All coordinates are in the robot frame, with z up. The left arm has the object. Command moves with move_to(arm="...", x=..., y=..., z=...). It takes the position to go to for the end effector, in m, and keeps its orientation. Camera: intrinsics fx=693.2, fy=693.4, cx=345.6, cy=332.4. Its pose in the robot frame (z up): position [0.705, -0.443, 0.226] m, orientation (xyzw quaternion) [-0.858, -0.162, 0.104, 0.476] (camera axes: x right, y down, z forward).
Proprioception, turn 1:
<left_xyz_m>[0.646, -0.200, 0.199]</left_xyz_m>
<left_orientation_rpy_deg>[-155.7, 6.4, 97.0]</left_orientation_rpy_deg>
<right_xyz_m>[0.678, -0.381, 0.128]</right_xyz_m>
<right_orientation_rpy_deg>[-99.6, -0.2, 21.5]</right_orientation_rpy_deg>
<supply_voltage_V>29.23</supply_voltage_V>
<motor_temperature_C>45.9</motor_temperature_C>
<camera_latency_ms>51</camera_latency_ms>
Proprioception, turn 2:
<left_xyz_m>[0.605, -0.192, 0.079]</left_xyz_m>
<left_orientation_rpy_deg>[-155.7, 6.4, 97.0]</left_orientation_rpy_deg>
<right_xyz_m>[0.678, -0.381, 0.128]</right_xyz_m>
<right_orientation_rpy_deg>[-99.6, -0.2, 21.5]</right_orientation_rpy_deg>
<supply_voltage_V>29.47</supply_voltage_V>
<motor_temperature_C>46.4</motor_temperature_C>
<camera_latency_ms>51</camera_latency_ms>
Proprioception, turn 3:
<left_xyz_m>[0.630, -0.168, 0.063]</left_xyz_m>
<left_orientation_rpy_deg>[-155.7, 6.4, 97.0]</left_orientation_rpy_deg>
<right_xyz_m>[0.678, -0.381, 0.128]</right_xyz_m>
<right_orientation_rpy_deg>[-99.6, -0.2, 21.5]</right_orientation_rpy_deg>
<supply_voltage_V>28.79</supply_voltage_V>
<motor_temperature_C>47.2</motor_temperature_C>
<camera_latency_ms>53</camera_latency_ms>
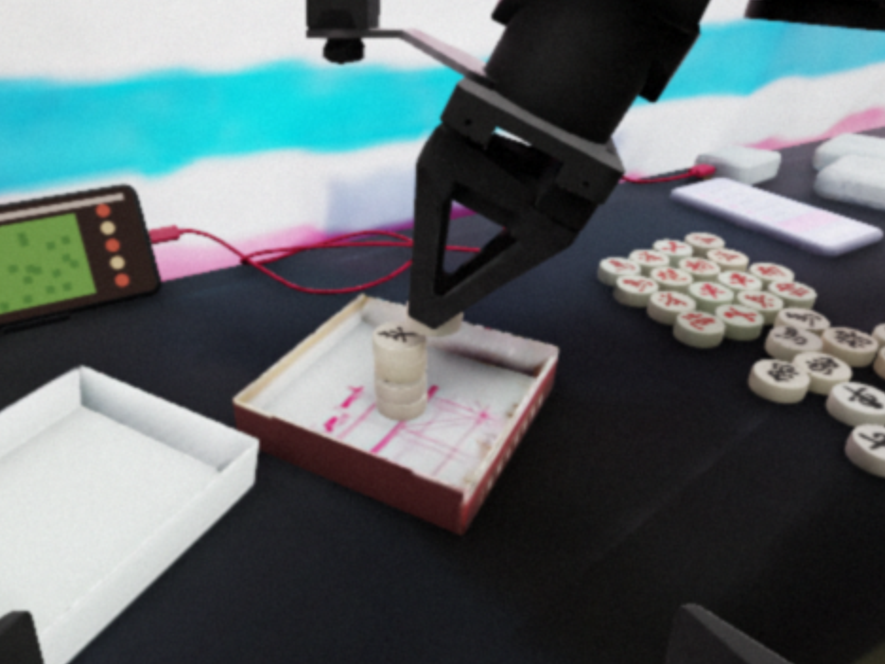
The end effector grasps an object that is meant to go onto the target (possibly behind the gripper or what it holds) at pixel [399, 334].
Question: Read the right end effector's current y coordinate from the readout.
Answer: -0.381
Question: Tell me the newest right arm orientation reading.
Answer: [-99.6, -0.2, 21.5]
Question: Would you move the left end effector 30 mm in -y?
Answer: move_to(arm="left", x=0.630, y=-0.198, z=0.063)
